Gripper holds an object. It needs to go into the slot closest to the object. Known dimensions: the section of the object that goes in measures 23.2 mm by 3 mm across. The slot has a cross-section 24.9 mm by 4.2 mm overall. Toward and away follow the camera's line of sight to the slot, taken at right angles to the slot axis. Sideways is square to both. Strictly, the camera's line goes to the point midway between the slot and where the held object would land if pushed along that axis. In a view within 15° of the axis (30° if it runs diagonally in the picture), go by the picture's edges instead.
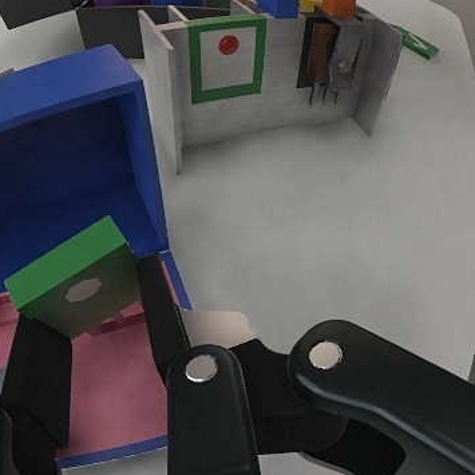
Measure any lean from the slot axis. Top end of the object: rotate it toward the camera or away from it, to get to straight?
Away
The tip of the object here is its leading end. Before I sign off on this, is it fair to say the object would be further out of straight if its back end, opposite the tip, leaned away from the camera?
No
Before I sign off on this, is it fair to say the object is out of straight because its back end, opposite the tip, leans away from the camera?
No
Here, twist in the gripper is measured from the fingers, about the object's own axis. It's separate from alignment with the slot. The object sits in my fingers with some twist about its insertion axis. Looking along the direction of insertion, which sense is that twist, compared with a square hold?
Counterclockwise
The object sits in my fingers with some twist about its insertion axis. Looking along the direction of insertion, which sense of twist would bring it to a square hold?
Clockwise
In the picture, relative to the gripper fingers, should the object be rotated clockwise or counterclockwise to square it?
It should be rotated clockwise.
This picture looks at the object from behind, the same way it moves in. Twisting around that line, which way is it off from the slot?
Counterclockwise.
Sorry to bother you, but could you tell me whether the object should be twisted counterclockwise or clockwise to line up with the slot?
Clockwise
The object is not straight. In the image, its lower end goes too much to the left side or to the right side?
right
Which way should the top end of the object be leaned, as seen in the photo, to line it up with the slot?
Right
